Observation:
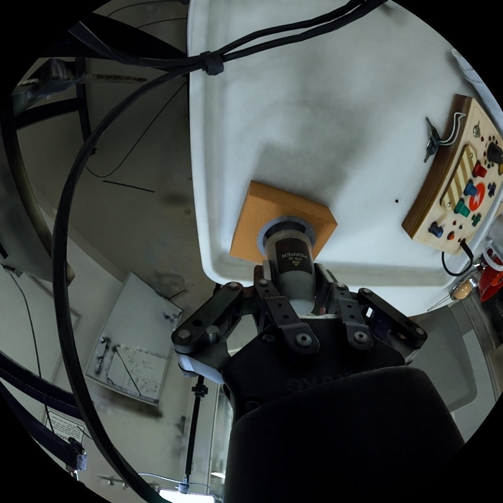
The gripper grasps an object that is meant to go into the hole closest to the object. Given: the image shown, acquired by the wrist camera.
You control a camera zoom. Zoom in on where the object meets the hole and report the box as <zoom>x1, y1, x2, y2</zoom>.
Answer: <zoom>200, 160, 350, 310</zoom>
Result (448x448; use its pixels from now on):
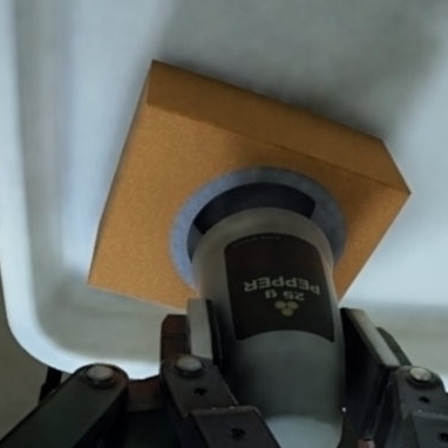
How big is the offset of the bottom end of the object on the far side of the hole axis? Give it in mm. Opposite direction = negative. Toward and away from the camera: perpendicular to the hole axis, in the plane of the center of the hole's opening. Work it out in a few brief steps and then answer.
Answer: Leading end at [261, 264], hole at [259, 244]
Gap along the axis ≈ 2.1 mm
Pushed straight in, it lands at [261, 260]
Its miss has a component of 16.7 px farther from the camera
Scale that way ≈ 2.36 px/mm
Offset = 16.7 / 2.36 = 7.1 mm
=> 7.1
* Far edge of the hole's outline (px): [266, 296]
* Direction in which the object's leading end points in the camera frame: [0.05, -0.65, 0.76]
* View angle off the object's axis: 40°
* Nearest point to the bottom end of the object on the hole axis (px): [259, 248]
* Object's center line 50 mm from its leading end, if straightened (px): [277, 384]
